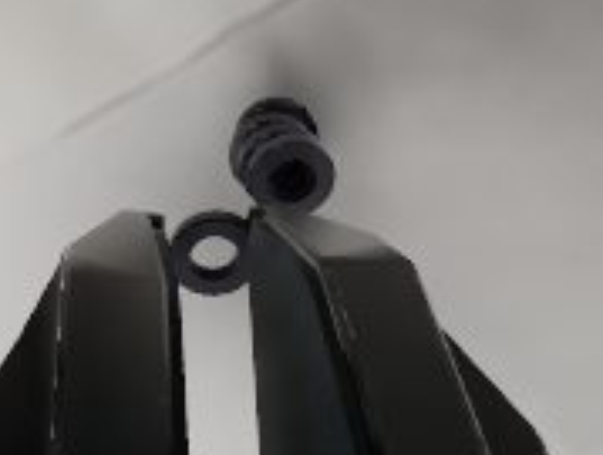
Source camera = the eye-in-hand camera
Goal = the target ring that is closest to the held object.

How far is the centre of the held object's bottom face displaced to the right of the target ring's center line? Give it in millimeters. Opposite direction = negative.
-10

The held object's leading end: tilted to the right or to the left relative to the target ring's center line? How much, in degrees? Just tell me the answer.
1° right

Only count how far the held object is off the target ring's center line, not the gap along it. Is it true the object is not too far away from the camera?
No

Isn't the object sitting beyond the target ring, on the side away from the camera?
Yes
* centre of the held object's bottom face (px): (213, 248)
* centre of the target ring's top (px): (292, 181)
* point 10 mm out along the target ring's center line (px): (307, 231)
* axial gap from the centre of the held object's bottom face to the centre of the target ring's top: 5 mm
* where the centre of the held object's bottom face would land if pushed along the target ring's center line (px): (209, 220)
